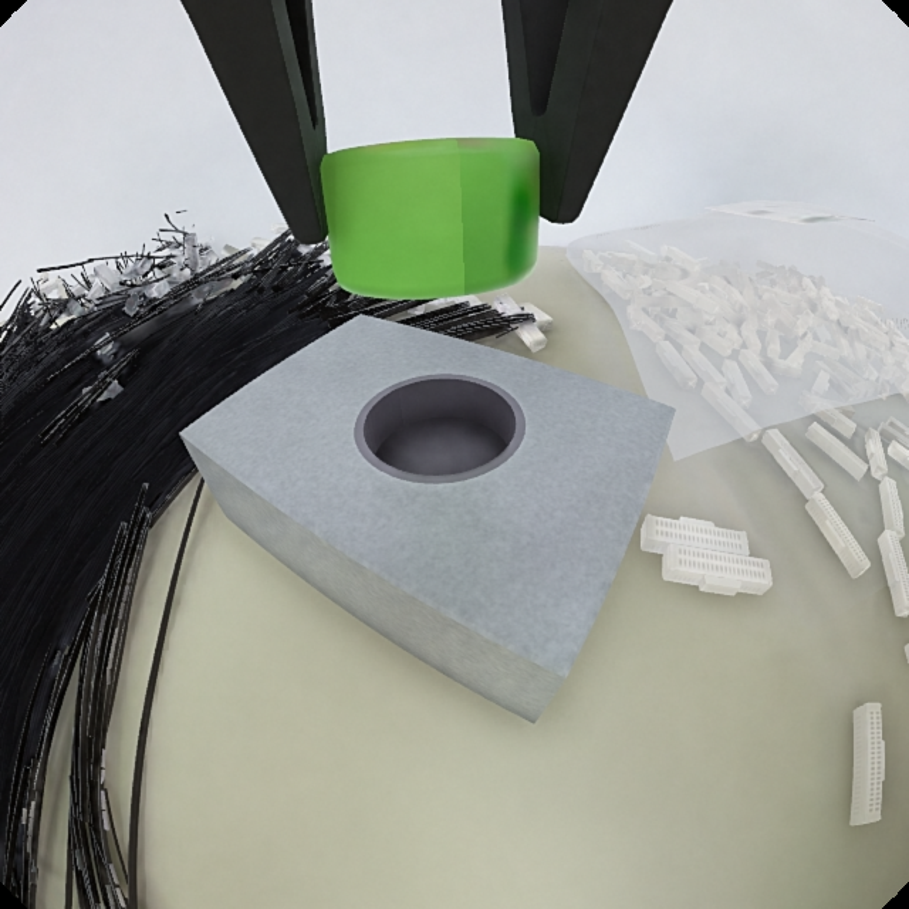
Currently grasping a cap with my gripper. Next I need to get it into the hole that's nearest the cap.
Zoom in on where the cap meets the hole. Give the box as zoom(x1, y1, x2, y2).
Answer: zoom(250, 20, 810, 580)
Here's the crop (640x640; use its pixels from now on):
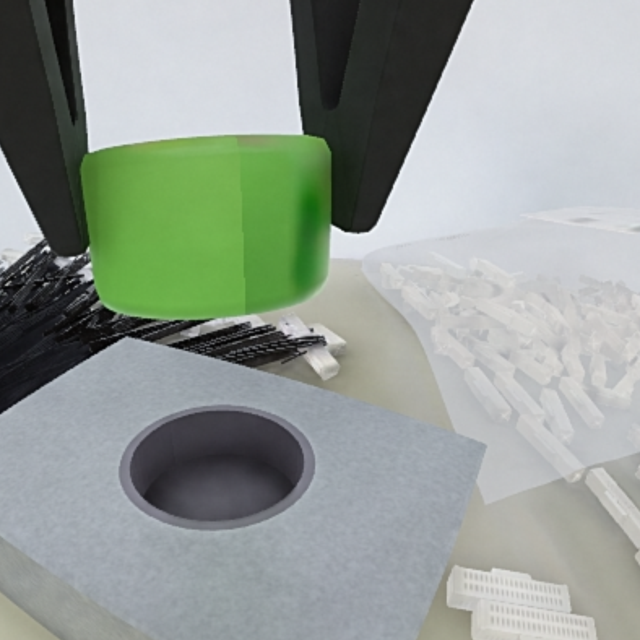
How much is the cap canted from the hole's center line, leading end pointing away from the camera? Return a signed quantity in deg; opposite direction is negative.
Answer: -2
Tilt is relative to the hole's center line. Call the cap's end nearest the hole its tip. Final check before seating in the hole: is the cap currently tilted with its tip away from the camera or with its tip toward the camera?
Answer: It is tilted with its tip 2° toward the camera.
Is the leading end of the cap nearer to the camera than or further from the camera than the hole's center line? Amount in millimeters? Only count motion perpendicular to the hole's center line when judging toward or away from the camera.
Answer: Nearer, 6.1 mm
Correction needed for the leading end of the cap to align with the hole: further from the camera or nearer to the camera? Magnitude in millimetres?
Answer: Further, 6.1 mm
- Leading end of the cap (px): (212, 280)
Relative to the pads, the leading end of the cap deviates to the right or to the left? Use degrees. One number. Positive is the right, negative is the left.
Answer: 0
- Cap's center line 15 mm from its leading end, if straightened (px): (206, 168)
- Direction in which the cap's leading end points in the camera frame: [0.04, 0.75, 0.66]
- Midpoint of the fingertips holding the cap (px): (212, 230)
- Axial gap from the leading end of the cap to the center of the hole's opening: 34.6 mm
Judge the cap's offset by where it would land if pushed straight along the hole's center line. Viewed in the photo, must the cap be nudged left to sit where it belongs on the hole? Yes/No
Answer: Yes
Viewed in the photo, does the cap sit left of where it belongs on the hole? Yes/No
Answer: No
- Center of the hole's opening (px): (216, 458)
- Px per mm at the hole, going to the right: 5.6
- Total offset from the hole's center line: 6.2 mm
